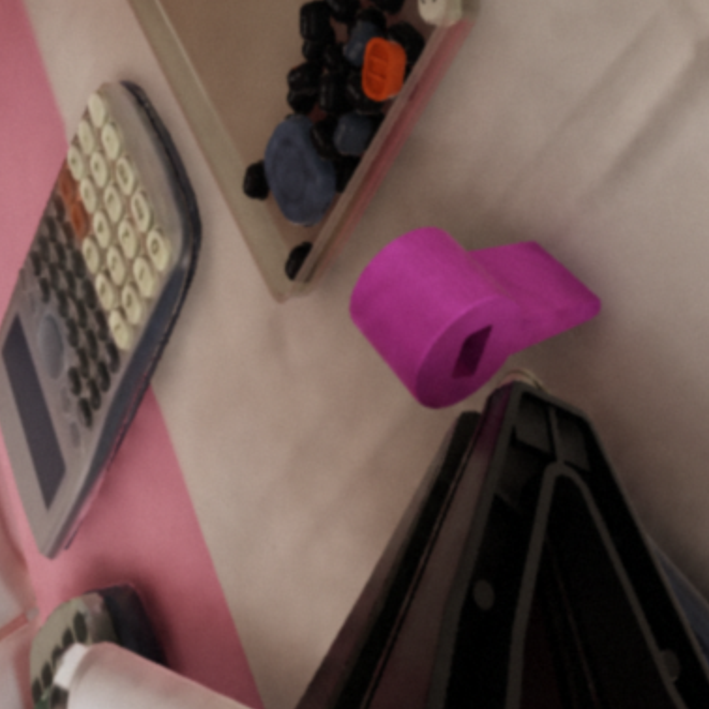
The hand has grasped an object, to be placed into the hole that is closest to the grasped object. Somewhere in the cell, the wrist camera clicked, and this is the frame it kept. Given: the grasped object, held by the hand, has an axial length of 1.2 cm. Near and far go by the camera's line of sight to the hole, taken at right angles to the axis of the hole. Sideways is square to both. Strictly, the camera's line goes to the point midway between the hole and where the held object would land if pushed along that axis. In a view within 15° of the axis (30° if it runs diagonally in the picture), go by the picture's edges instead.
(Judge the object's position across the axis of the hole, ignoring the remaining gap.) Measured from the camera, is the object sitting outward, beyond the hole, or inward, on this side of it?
Outward
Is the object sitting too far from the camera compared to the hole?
Yes
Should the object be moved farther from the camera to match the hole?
No
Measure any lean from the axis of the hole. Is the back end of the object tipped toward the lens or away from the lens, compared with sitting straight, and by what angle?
Away from the lens, 21°
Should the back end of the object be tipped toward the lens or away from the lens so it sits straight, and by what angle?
Toward the lens, 21°
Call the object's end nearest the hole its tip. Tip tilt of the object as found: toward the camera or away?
As found, the tip is tilted 21° toward the camera.
